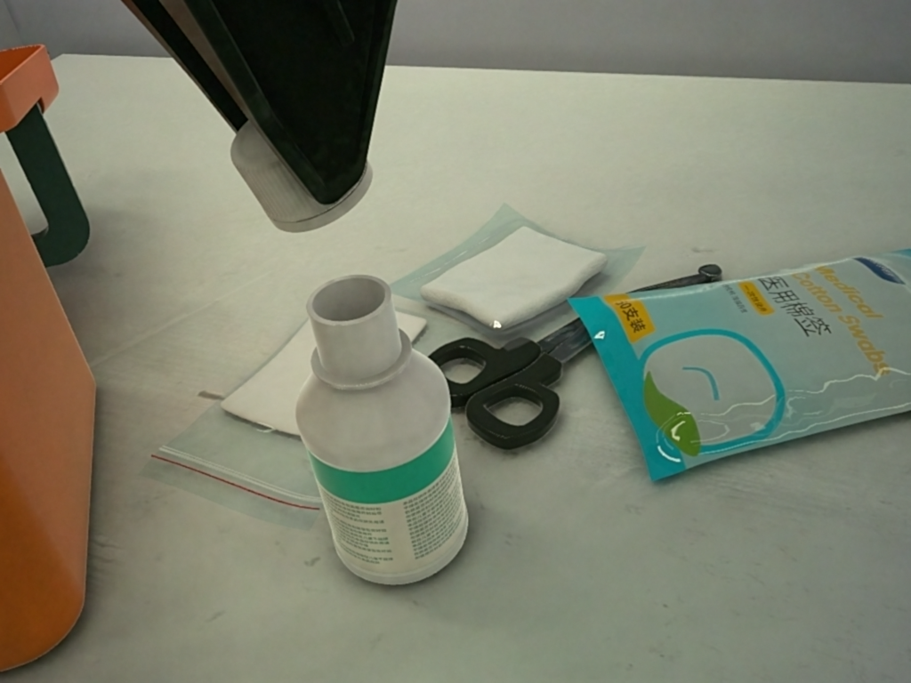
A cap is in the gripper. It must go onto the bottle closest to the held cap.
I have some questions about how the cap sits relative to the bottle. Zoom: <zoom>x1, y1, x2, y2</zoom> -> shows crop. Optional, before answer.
<zoom>160, 50, 470, 360</zoom>
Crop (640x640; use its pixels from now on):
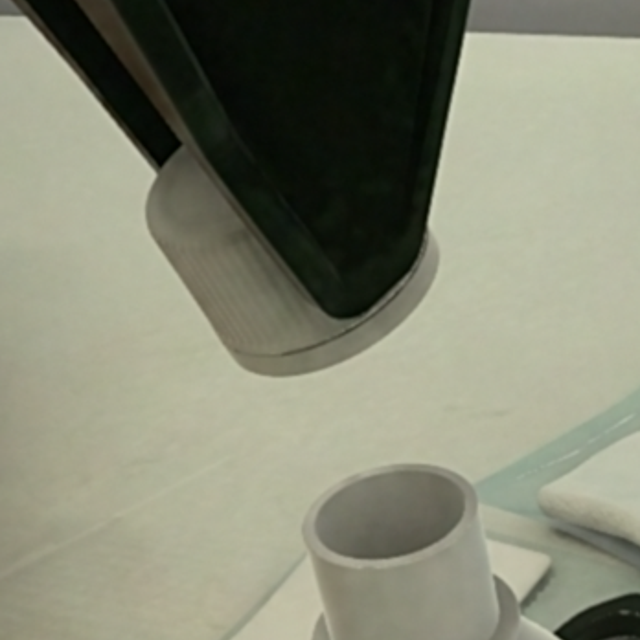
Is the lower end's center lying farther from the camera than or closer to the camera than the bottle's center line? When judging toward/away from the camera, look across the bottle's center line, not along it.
Farther
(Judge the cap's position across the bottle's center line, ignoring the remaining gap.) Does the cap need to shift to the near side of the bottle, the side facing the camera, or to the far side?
near
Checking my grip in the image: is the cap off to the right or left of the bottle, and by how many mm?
Left, 0.8 mm
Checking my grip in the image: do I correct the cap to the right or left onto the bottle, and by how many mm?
Right, 0.8 mm
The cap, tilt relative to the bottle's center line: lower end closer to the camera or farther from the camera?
Farther
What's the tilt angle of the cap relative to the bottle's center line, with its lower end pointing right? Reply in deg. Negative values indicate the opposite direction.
16
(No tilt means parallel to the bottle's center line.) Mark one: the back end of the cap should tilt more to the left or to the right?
right
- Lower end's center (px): x=332, y=294
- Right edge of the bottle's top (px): x=477, y=493
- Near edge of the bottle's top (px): x=401, y=564
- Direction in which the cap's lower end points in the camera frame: [0.35, 0.62, 0.70]
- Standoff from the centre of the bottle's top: 30.4 mm
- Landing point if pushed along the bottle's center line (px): x=380, y=501
